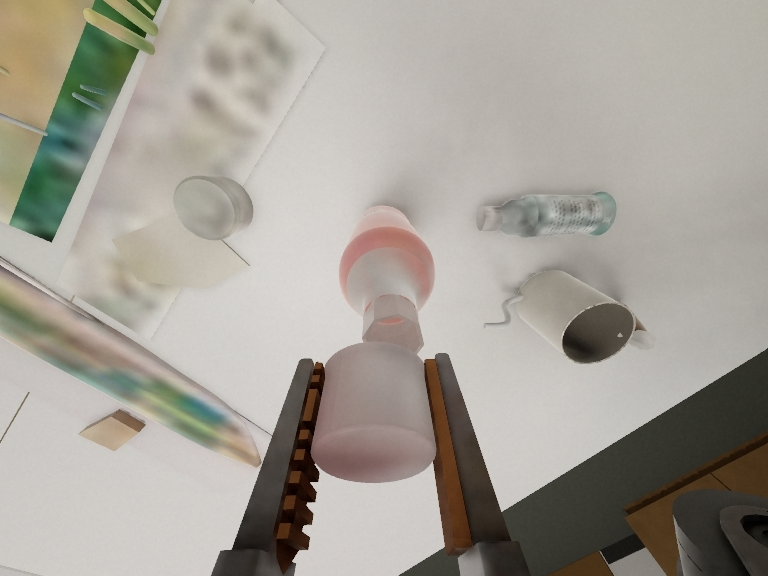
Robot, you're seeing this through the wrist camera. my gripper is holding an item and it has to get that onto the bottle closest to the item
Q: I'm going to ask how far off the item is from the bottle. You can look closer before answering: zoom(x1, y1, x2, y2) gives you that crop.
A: zoom(250, 250, 490, 490)
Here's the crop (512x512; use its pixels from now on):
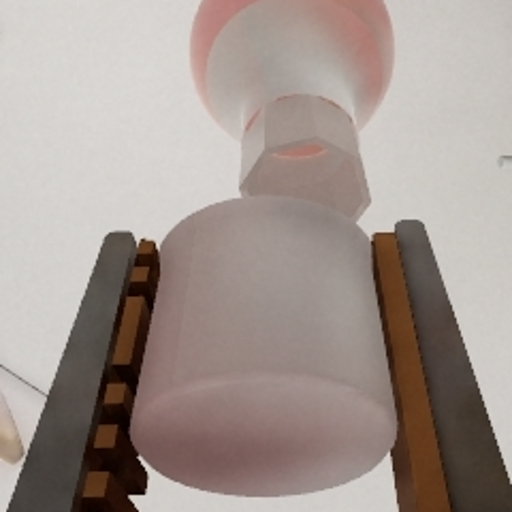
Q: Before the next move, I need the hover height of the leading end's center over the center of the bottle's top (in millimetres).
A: 22.2
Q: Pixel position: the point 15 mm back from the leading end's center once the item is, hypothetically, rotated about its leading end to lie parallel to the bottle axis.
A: [267, 362]
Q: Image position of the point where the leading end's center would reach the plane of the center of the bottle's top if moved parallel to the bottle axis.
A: [267, 185]
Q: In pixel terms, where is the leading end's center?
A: [267, 272]
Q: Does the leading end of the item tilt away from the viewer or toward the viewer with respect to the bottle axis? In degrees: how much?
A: 12° toward
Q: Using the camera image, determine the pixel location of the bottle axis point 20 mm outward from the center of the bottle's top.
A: [314, 272]
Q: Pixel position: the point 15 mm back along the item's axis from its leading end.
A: [265, 379]
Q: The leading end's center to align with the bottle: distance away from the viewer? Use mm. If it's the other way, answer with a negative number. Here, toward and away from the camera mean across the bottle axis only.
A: +2.4
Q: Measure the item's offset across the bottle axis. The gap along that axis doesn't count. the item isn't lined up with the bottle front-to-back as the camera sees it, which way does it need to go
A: back, away from the camera
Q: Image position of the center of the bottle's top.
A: [305, 195]
